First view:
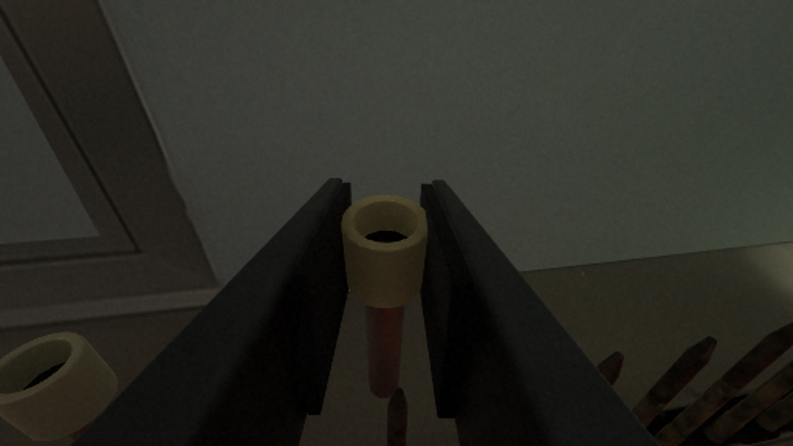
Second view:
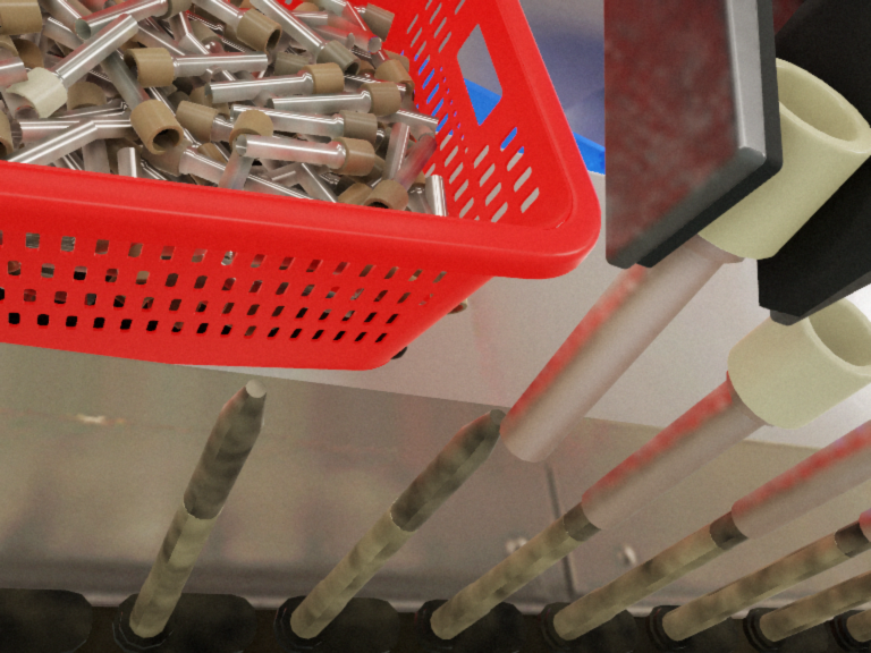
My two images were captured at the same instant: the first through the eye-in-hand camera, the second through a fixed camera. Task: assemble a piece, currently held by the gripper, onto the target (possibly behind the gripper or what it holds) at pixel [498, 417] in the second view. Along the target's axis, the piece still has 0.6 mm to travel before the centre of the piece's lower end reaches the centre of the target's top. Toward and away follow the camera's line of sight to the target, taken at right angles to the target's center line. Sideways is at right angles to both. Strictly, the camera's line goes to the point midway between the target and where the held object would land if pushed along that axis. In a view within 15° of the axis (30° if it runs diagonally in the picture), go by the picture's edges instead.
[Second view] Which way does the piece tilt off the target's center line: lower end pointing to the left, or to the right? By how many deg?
right, 4 deg
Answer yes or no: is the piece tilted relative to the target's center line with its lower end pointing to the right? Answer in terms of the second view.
yes
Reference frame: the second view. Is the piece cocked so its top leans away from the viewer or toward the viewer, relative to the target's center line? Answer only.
away
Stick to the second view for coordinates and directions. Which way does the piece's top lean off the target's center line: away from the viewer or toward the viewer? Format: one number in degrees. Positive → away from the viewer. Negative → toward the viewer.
4
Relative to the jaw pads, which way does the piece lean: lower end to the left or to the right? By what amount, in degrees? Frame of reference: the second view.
0 deg
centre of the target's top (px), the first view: x=398, y=392
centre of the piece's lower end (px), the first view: x=384, y=382
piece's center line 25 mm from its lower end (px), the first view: x=384, y=351
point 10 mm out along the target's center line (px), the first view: x=399, y=378
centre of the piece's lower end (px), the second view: x=525, y=437
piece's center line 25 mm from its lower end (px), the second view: x=586, y=365
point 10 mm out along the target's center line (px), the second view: x=521, y=393
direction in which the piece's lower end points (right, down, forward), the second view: [-0.38, 0.63, 0.68]
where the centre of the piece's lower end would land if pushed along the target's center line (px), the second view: x=524, y=438
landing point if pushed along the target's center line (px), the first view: x=384, y=383
